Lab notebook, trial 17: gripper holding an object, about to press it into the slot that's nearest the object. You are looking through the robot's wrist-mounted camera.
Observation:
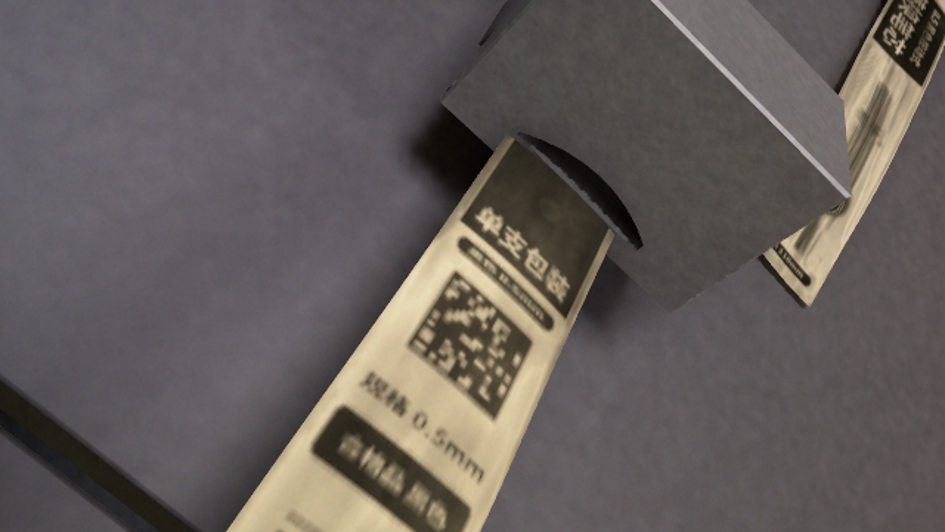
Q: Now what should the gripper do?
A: Tilt the object's tail end 3 deg to the right and 5 deg nearer to the camera, pivoting on its leading end. Shift the object 4 mm to the right. Then push it straight in.

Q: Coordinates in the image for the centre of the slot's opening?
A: (588, 184)

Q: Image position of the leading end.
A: (563, 183)

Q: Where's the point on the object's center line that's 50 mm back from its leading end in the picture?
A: (453, 380)

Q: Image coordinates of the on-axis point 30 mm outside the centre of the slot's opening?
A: (550, 281)

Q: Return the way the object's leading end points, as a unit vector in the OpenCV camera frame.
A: [0.37, -0.60, 0.71]

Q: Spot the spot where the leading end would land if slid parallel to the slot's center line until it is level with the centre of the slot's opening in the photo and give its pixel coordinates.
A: (567, 174)

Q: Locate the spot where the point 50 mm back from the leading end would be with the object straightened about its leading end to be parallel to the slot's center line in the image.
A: (481, 369)
